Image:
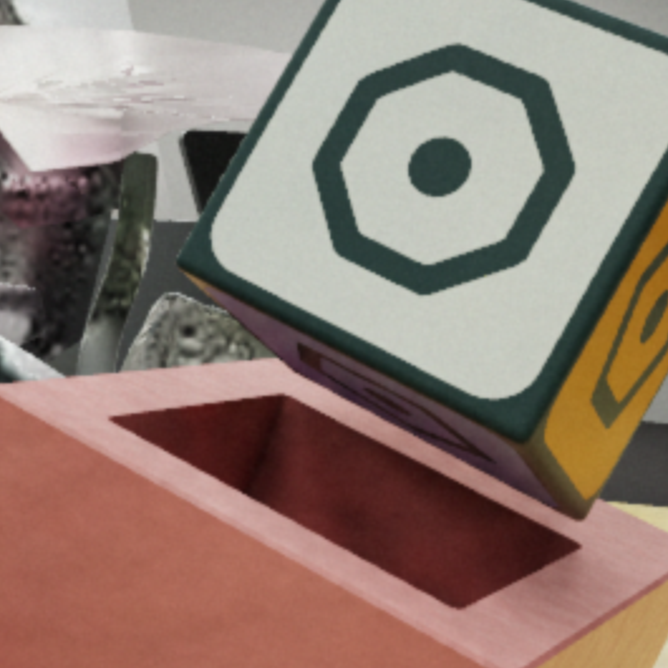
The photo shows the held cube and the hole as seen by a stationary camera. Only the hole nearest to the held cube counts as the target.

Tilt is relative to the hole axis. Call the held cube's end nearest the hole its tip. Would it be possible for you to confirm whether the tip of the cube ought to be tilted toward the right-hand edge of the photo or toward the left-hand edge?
It ought to be tilted toward the right-hand edge.

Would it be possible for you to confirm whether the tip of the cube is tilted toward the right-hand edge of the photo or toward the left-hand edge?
It is tilted toward the left-hand edge.

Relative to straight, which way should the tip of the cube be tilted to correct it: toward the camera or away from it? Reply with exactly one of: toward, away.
away
